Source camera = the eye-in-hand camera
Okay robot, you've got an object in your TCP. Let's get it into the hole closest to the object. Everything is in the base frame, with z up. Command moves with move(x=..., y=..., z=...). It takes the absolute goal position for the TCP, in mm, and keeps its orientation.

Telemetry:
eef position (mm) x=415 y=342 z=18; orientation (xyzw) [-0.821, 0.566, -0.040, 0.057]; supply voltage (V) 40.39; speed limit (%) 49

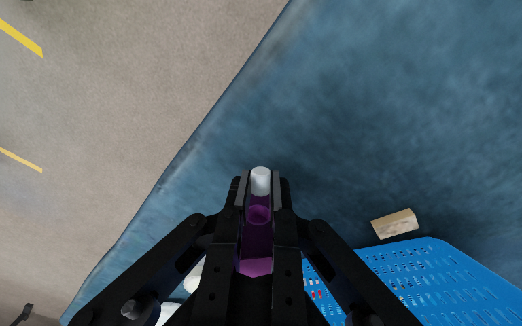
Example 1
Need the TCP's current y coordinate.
342
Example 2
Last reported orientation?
[-0.821, 0.566, -0.040, 0.057]
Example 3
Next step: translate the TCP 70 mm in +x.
move(x=485, y=342, z=18)
